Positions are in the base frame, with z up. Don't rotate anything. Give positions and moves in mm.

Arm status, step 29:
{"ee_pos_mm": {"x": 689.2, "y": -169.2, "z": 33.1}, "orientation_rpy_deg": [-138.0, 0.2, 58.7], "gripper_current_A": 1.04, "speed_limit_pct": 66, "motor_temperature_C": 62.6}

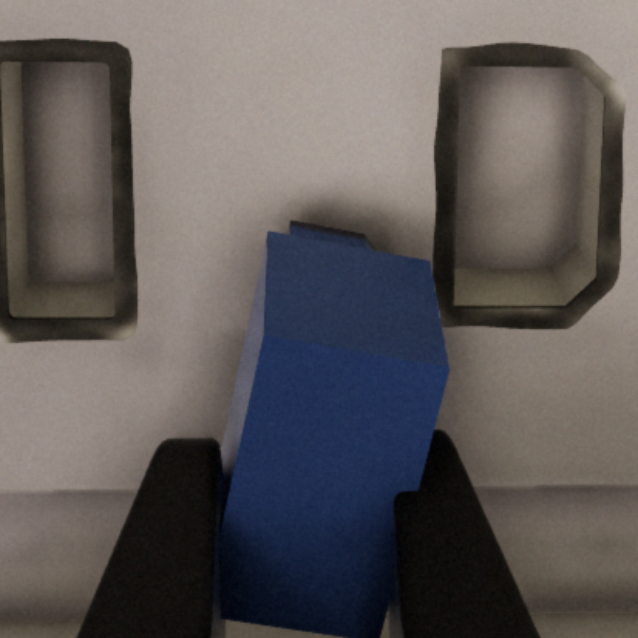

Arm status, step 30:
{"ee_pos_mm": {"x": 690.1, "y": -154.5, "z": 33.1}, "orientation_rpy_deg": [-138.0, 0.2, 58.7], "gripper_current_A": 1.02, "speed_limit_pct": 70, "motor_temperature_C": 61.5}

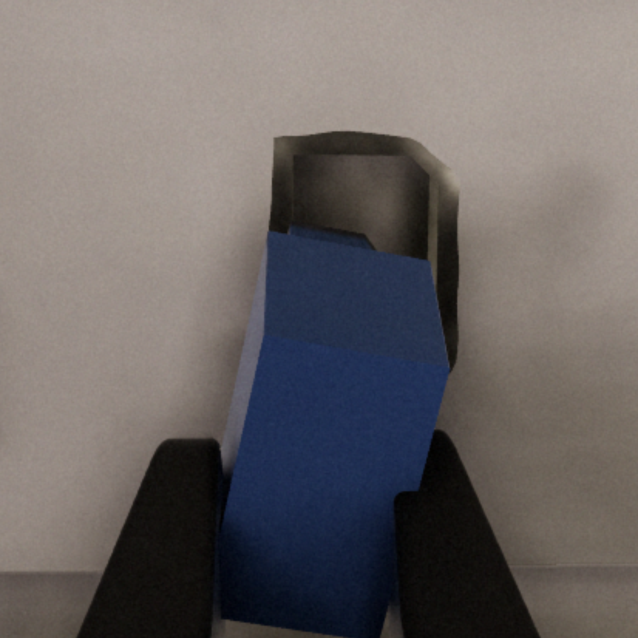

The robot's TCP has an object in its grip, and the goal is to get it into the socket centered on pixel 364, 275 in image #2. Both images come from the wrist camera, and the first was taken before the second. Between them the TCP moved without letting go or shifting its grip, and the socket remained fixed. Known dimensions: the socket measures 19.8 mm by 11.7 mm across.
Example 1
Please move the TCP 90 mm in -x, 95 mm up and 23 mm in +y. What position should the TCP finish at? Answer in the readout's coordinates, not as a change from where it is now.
{"x": 600.1, "y": -131.5, "z": 128.1}
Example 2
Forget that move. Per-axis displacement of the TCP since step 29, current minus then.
{"x": 0.9, "y": 14.7, "z": 0.0}
